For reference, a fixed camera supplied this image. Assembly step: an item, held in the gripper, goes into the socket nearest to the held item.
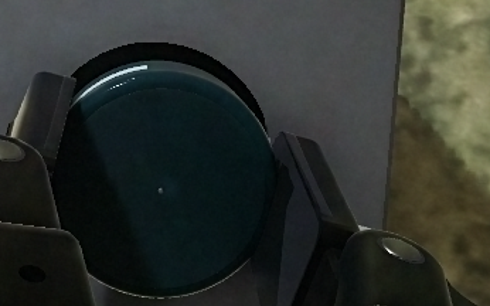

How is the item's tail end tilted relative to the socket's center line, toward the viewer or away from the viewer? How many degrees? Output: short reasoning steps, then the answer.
Leading end at x=155, y=166
10 mm back along its center line: x=159, y=182
If it were straight, that would be at x=152, y=184
The difference has a component of 2.9 px toward the viewer
At about 5.42 px/mm, that's 2.9 / 5.42 = 0.5 mm
Its tail end leans asin(0.5 / 10) = 3° that way, so its leading end points away from the viewer
Final answer: 3° toward
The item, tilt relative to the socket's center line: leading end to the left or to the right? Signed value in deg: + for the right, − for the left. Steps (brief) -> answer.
Leading end at x=155, y=166
10 mm back along its center line: x=159, y=182
If it were straight, that would be at x=152, y=184
The difference has a component of 6.1 px to the right
At about 5.75 px/mm, that's 6.1 / 5.75 = 1.1 mm
Its tail end leans asin(1.1 / 10) = 6° that way, so its leading end points to the left
Final answer: -6
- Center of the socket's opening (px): x=153, y=155
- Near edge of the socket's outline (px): x=171, y=43
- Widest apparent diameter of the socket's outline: 231 px
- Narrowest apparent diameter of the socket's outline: 218 px
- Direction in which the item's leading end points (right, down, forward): [0.04, -0.16, 0.99]
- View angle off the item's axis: 17°
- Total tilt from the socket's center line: 7°
